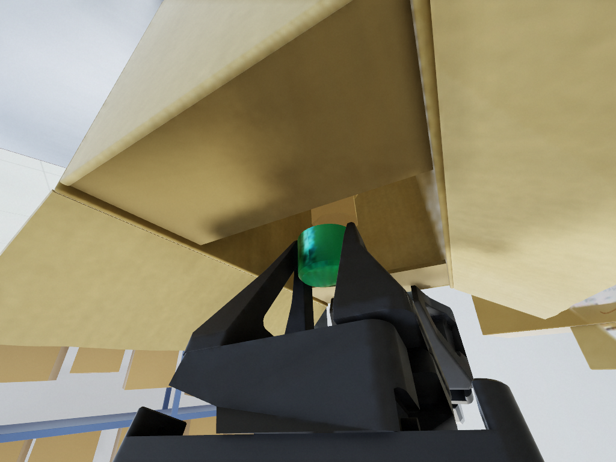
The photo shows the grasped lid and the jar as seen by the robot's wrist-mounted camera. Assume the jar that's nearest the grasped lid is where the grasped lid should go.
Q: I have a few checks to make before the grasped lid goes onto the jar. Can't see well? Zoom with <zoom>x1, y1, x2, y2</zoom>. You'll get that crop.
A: <zoom>260, 170, 390, 300</zoom>
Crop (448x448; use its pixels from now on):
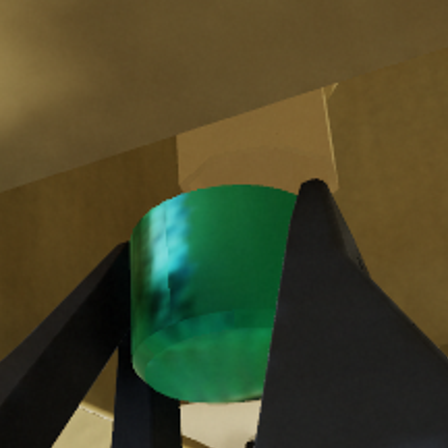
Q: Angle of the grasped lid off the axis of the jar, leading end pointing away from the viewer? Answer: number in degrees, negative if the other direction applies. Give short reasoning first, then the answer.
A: If it were straight, the grasped lid would be seen about 63° from end-on
It's seen about 58° from end-on
Its tail end leans 63 - 58 = 5° toward the viewer, so its leading end points away from the viewer
Answer: +5
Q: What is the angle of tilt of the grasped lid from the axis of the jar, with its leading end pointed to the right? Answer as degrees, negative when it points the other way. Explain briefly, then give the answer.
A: Leading end at [226, 239]
20 mm back along its center line: [239, 350]
If it were straight, that would be at [235, 355]
The difference has a component of 4.8 px to the right
At about 6.55 px/mm, that's 4.8 / 6.55 = 0.7 mm
Its tail end leans asin(0.7 / 20) = 2° that way, so its leading end points to the left
Answer: -2
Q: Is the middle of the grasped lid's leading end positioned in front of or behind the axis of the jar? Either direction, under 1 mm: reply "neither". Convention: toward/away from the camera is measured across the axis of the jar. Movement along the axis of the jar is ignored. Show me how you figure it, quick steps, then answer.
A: Leading end at [226, 239], jar at [259, 187]
Gap along the axis ≈ 7.6 mm
Pushed straight on, it lands at [223, 199]
Its miss has a component of 9.2 px away from the viewer
Scale that way ≈ 2.95 px/mm
Offset = 9.2 / 2.95 = 3.1 mm
Answer: Behind
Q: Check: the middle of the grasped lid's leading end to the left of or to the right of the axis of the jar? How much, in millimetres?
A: 6.2 mm left
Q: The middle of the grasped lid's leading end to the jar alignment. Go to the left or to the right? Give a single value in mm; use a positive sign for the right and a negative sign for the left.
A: +6.2
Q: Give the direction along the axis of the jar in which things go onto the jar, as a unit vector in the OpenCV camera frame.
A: [-0.03, -0.88, 0.48]
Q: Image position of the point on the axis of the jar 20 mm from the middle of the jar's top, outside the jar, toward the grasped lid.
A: [270, 299]
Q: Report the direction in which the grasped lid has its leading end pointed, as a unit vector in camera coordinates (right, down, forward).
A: [-0.06, -0.82, 0.56]
